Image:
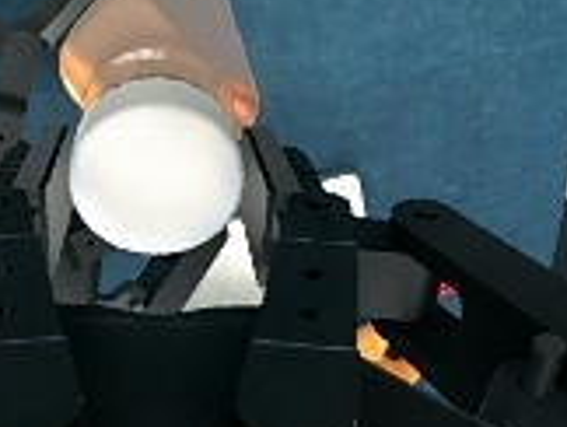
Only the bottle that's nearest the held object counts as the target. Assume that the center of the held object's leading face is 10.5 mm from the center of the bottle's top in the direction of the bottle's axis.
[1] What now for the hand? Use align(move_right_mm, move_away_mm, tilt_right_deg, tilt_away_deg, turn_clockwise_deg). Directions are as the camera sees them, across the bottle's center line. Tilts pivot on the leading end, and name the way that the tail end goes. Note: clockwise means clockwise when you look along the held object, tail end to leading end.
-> align(-0.3, -0.2, -1, -2, 0)
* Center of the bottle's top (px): (156,134)
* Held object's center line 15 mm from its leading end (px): (156,185)
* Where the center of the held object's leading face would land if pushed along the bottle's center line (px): (158,135)
